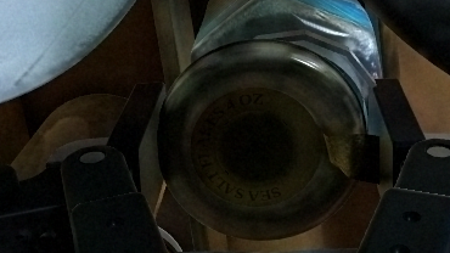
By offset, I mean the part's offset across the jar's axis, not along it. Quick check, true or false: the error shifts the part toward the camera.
False
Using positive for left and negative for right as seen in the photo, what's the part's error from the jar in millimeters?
+7.4 mm
